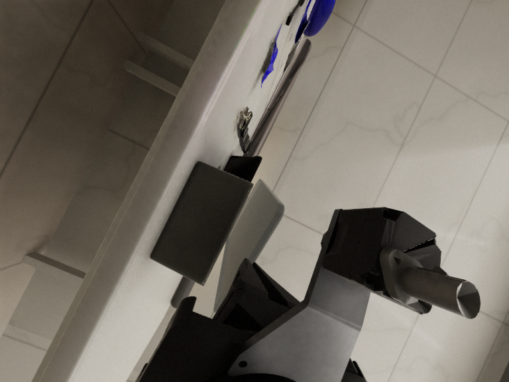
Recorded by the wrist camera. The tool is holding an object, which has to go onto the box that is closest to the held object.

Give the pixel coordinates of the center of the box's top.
[232, 219]
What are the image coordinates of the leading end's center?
[243, 225]
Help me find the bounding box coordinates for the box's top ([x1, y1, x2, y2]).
[201, 183, 254, 291]
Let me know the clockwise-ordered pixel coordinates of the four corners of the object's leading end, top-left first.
[259, 177], [280, 205], [211, 319], [227, 233]
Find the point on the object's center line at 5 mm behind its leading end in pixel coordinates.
[246, 226]
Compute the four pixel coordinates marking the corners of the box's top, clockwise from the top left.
[248, 184], [254, 183], [201, 291], [221, 237]
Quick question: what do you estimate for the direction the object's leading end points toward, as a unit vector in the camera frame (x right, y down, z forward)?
[-0.87, -0.47, -0.16]
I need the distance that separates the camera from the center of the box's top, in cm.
30.4 cm
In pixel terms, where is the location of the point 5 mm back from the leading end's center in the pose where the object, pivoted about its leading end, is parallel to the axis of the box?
[246, 226]
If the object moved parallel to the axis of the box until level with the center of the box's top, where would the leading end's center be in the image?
[233, 220]
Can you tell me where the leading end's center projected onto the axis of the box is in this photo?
[241, 224]
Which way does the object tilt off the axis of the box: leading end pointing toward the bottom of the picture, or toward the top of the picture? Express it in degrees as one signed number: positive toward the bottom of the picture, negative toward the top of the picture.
-1.2
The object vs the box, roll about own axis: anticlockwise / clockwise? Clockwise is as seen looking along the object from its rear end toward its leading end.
Anticlockwise
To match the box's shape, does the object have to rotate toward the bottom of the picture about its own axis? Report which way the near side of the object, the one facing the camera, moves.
No
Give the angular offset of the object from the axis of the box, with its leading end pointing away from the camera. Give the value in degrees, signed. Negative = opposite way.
-4.9
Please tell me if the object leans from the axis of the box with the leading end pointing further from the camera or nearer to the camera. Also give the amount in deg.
4.9° nearer
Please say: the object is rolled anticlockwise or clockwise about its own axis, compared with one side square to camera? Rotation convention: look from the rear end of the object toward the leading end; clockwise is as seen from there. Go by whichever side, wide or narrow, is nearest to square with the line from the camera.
Anticlockwise
